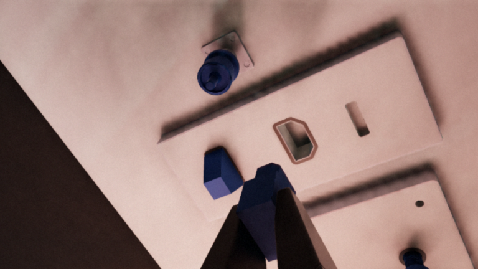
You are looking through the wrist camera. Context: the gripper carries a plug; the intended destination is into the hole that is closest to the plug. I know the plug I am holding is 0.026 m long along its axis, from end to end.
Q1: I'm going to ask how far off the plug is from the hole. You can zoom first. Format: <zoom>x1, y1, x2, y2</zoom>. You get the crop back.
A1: <zoom>180, 80, 360, 260</zoom>
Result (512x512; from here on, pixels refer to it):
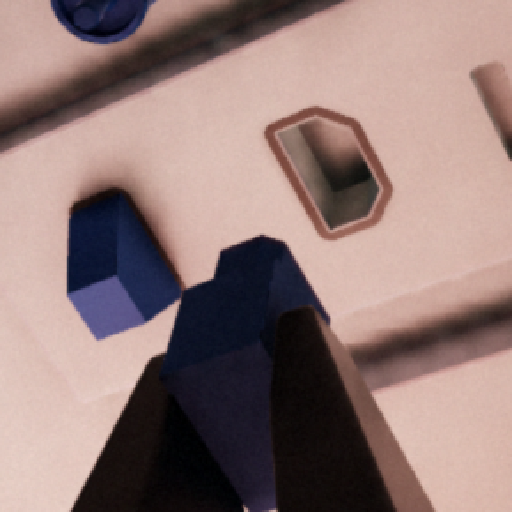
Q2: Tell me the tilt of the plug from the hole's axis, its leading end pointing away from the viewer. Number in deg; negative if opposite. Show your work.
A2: If it were straight, the plug would be seen about 35° from end-on
It's seen about 36° from end-on
Its rear end leans 36 - 35 = 1° away from the viewer, so its leading end points toward the viewer
So: -1
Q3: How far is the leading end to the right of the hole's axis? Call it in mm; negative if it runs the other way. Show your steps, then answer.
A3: Leading end at (279, 291), hole at (333, 171)
Gap along the axis ≈ 38.8 mm
Pushed straight in, it lands at (301, 148)
Its miss has a component of 34.6 px to the left
Scale that way ≈ 6.59 px/mm
Offset = 34.6 / 6.59 = 5.3 mm
So: -5.3
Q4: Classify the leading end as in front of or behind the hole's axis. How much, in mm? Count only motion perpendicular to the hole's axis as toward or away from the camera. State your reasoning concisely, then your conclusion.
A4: Leading end at (279, 291), hole at (333, 171)
Gap along the axis ≈ 38.8 mm
Pushed straight in, it lands at (301, 148)
Its miss has a component of 18.6 px toward the viewer
Scale that way ≈ 5.74 px/mm
Offset = 18.6 / 5.74 = 3.2 mm
So: In front, 3.2 mm
